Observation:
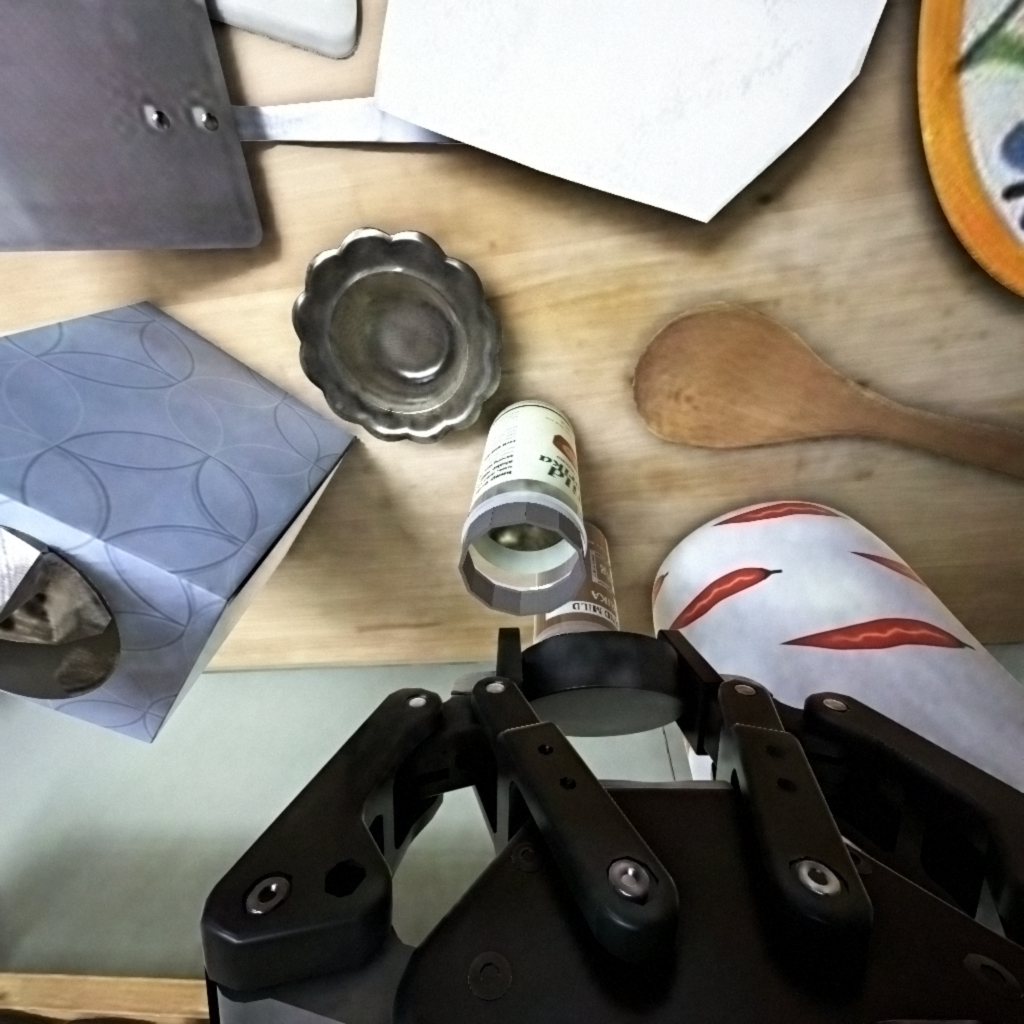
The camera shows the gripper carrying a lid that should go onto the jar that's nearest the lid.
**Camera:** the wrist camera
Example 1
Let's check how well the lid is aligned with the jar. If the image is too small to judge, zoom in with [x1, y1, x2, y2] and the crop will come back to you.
[370, 380, 810, 820]
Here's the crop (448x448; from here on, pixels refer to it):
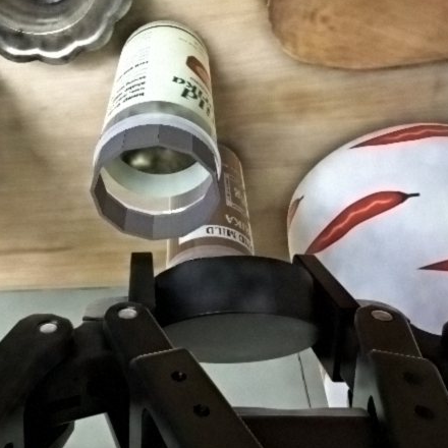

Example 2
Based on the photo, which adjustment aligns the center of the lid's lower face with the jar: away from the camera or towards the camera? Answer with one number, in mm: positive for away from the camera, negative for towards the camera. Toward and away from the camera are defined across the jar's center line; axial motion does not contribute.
-15

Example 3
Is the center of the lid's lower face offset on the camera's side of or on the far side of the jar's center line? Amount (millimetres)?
Far side, 15 mm

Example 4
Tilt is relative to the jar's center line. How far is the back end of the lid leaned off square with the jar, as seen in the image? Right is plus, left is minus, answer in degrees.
2°

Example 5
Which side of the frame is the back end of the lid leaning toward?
Right

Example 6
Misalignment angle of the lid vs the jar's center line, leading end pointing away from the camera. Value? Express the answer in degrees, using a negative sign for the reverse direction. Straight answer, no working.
-17

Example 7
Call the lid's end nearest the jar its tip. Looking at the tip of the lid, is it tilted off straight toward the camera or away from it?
Toward
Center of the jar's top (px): [154, 195]
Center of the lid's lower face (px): [227, 290]
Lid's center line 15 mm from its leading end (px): [233, 340]
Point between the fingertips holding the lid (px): [218, 276]
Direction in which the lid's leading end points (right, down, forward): [0.00, -0.78, 0.63]
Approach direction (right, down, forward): [0.06, -0.56, 0.82]
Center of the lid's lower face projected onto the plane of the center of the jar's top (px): [221, 225]
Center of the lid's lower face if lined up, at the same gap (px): [150, 257]
